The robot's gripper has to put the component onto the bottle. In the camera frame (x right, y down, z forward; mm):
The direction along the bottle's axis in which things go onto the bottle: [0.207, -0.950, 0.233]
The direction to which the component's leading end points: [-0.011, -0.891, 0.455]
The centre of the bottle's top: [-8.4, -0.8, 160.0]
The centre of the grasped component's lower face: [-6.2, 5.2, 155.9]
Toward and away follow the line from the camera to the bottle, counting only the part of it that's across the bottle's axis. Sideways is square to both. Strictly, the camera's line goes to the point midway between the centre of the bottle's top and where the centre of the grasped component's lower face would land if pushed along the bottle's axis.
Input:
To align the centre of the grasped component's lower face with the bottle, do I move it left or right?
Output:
left
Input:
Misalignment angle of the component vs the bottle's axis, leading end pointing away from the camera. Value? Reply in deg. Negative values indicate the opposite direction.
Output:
15
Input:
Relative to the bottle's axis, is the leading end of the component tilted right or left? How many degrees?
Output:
left, 11°
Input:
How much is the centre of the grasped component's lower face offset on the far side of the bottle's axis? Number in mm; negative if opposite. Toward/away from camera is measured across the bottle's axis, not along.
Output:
-2.8
